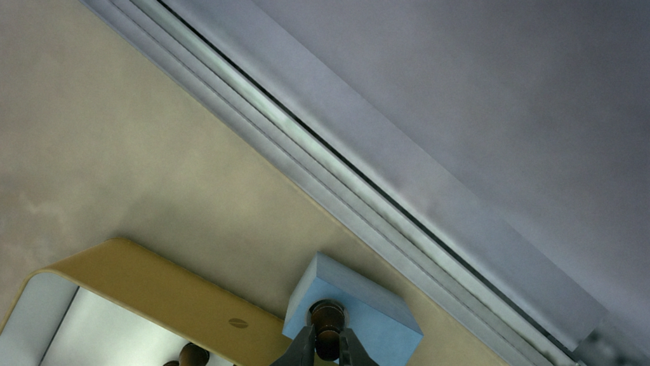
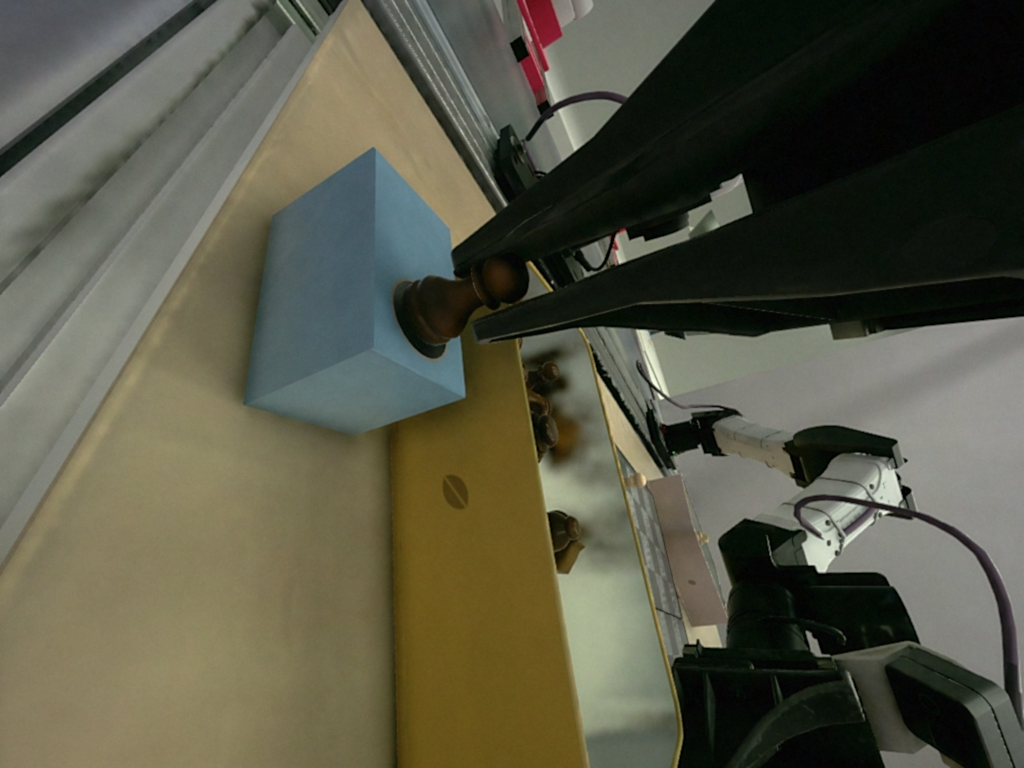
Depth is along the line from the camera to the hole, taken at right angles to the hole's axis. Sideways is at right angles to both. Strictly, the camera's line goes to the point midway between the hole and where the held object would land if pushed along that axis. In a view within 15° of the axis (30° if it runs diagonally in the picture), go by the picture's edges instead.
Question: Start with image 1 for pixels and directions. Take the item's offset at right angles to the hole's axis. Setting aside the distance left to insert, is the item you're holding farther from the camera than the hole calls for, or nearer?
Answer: Nearer
